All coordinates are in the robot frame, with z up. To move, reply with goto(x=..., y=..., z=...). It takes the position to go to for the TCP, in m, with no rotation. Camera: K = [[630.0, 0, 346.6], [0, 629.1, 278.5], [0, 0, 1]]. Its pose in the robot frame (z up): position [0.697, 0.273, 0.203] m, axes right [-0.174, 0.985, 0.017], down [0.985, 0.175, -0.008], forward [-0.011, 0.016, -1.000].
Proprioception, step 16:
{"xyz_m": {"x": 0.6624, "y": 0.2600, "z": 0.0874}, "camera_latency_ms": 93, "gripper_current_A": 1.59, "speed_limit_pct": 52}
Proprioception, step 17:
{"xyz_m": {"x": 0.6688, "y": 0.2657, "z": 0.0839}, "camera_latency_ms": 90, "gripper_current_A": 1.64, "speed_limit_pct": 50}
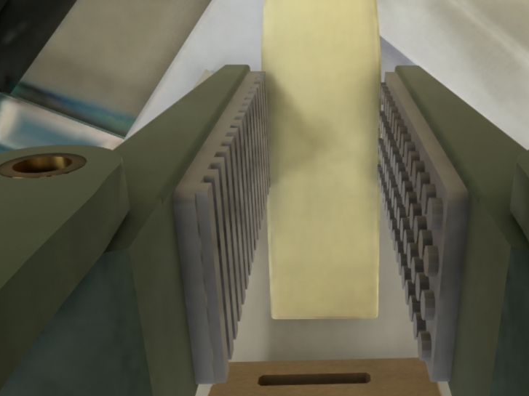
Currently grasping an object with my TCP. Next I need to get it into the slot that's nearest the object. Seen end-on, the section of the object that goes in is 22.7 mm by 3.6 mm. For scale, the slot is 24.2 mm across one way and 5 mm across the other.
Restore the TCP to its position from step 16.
goto(x=0.6624, y=0.2600, z=0.0874)
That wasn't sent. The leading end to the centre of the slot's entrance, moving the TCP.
goto(x=0.6822, y=0.2658, z=0.0824)
